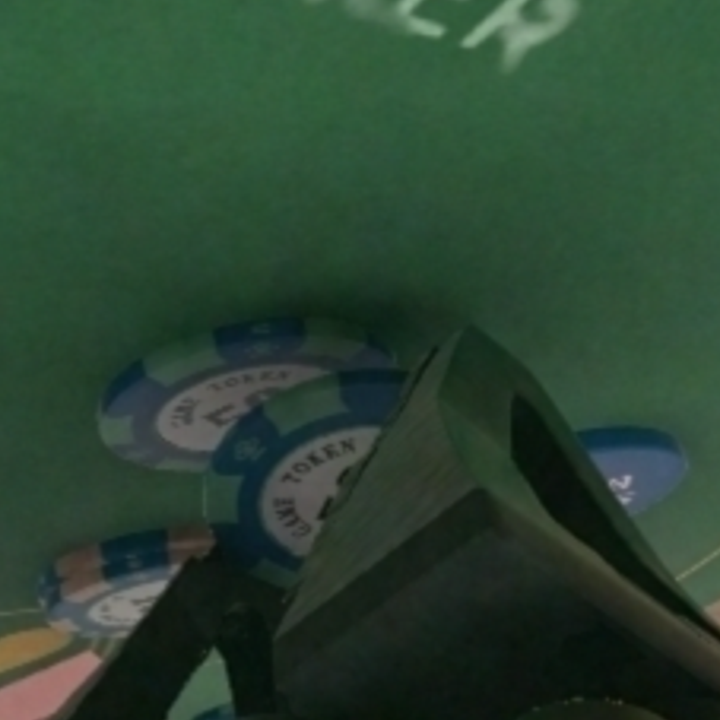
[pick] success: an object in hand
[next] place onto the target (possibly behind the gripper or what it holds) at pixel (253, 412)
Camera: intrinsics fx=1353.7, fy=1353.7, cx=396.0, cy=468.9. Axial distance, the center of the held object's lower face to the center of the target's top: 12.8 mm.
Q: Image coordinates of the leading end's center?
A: (359, 480)

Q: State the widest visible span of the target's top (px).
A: 306 px

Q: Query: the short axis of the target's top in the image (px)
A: 125 px

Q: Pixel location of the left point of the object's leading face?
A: (205, 508)

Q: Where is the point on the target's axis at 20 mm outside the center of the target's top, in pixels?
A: (282, 554)

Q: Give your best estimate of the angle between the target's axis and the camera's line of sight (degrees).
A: 66°

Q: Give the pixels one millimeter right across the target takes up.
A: 7.6

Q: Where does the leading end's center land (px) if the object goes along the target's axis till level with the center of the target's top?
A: (338, 391)

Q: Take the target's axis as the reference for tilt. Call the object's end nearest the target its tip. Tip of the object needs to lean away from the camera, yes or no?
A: No

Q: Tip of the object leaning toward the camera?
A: No

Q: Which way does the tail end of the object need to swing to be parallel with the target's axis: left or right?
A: right

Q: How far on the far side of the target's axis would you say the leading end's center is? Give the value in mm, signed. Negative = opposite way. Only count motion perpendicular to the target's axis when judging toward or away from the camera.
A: -0.6
